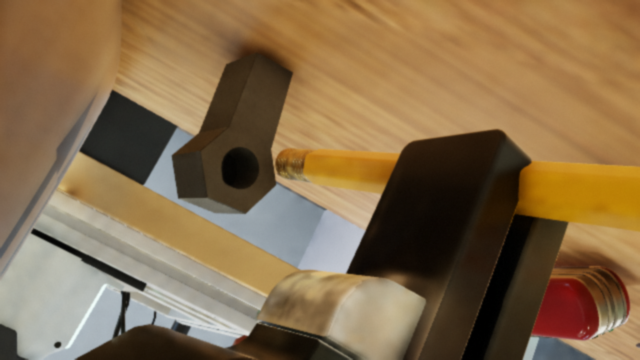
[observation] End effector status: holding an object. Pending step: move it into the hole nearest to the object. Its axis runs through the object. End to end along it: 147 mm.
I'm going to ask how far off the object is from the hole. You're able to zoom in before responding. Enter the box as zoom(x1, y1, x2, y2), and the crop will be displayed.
zoom(140, 70, 370, 300)
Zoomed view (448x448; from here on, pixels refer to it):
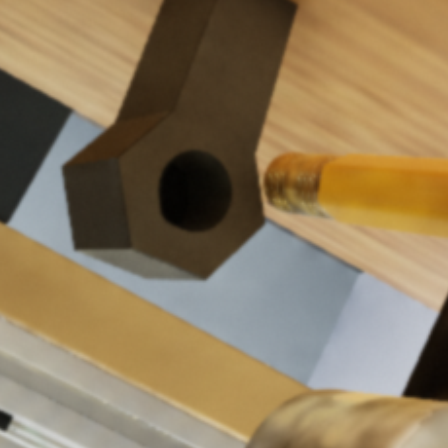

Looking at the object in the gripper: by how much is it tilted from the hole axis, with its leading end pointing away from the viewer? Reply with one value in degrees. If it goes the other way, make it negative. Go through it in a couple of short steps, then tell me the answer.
If it were straight, the object would be seen about 32° from end-on
It's seen about 28° from end-on
Its rear end leans 32 - 28 = 4° toward the viewer, so its leading end points away from the viewer
Answer: 4

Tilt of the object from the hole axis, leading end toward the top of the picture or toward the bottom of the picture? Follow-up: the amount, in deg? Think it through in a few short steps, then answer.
Leading end at (289, 183)
30 mm back along its center line: (430, 197)
If it were straight, that would be at (444, 168)
The difference has a component of 27.5 px toward the bottom of the picture
At about 9.98 px/mm, that's 27.5 / 9.98 = 2.8 mm
Its rear end leans asin(2.8 / 30) = 5° that way, so its leading end points toward the top of the picture
Answer: Up, 5°

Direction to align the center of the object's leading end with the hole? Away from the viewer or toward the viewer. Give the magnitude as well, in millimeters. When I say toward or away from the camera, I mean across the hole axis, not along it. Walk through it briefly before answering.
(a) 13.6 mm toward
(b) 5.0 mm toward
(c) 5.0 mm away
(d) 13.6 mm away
Leading end at (289, 183), hole at (194, 192)
Gap along the axis ≈ 14.8 mm
Pushed straight in, it lands at (229, 189)
Its miss has a component of 34.6 px away from the viewer
Scale that way ≈ 6.96 px/mm
Offset = 34.6 / 6.96 = 5.0 mm
Answer: b
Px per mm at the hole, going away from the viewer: 7.1
